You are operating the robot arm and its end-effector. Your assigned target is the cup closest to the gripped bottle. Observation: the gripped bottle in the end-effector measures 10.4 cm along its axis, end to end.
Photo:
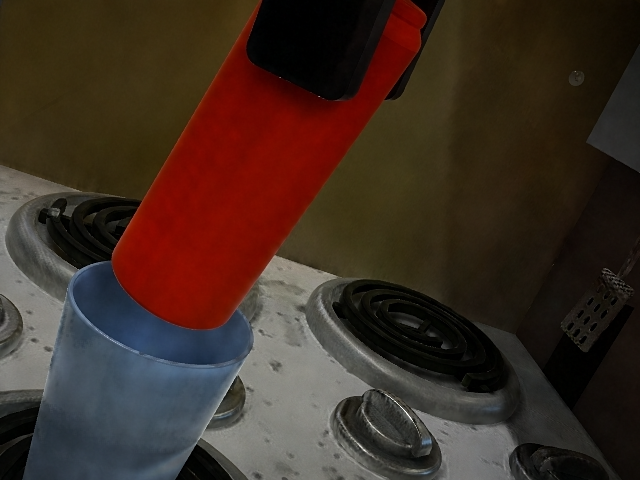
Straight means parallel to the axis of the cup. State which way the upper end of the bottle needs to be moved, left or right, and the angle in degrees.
Left, 11 degrees
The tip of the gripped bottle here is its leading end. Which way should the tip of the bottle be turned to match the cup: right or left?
Right
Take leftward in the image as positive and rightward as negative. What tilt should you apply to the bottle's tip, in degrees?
-11°
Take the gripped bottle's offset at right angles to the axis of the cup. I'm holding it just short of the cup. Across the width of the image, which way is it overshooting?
To the left.
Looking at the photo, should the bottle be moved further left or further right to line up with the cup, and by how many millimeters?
Further right, 0.6 mm
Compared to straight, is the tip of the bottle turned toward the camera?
No
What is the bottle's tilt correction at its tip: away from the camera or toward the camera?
The tip needs 5° toward the camera.
